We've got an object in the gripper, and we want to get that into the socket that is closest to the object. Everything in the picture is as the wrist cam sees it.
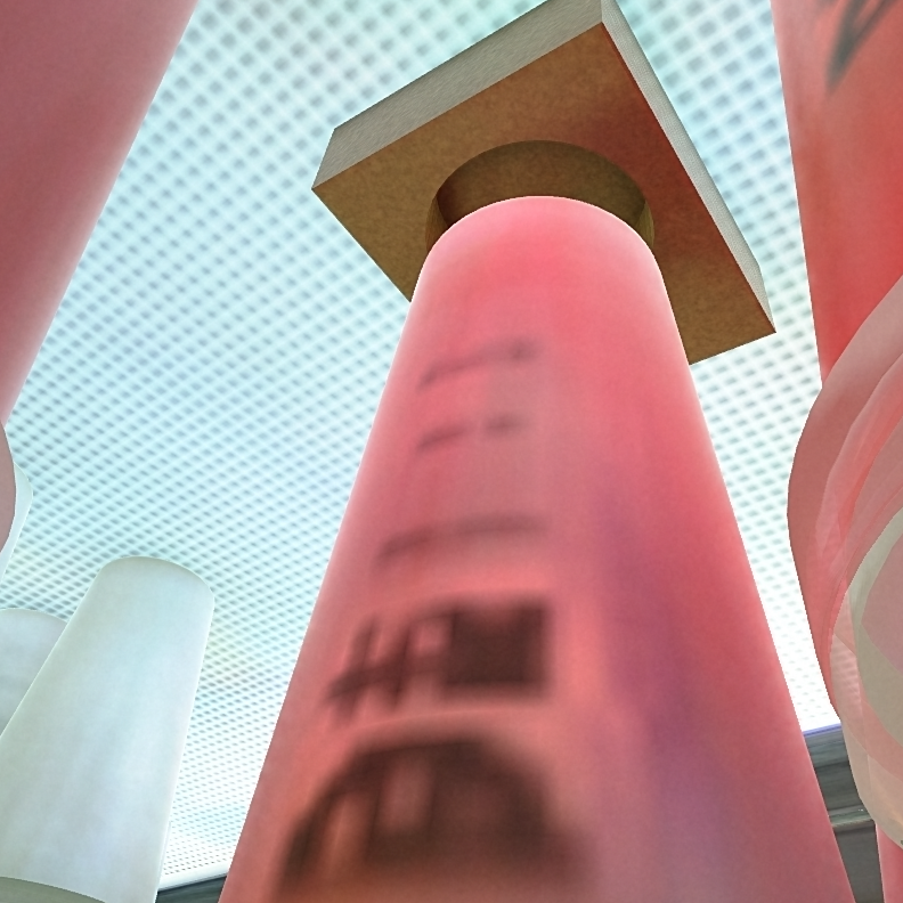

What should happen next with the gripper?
Move the object 12.0 mm away from the camera. Then push it straight in.
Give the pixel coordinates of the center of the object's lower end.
[539, 294]
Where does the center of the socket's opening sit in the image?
[538, 242]
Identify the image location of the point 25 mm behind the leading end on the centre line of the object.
[538, 372]
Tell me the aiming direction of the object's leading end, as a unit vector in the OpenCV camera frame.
[0.06, -0.67, 0.74]
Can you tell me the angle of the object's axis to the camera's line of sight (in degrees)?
38°
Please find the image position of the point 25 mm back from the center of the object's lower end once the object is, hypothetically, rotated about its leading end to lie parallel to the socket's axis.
[536, 373]
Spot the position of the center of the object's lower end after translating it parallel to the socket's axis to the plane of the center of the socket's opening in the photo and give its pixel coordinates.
[542, 202]
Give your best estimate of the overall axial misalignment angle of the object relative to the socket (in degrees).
1°
